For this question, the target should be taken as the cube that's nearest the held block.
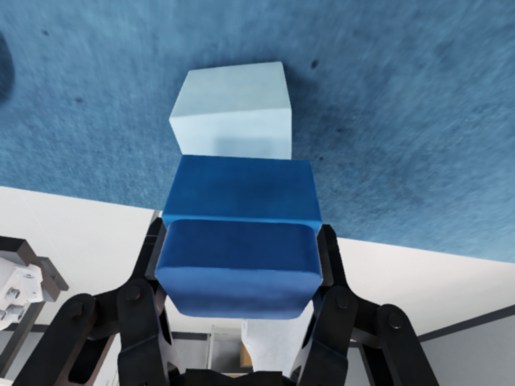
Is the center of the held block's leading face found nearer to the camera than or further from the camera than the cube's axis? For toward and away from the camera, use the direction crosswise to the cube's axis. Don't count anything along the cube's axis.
further

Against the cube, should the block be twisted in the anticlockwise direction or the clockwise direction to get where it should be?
anticlockwise

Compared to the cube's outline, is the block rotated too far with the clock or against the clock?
with

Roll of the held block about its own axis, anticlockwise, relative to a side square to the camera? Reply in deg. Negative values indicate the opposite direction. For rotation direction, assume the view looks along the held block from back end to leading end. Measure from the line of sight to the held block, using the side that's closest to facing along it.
1.5

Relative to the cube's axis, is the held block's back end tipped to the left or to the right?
left

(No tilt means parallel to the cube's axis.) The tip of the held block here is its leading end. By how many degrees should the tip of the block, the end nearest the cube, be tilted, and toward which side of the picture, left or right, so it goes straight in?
1.6° to the left

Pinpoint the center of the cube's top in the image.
(239, 164)

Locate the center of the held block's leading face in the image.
(245, 198)

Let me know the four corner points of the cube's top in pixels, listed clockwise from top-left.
(169, 121), (292, 110), (290, 196), (201, 202)

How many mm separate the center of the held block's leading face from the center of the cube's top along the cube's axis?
26.1 mm

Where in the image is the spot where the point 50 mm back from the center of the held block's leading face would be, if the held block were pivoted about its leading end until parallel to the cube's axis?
(243, 285)

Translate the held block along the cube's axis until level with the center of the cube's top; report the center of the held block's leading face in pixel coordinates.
(246, 168)
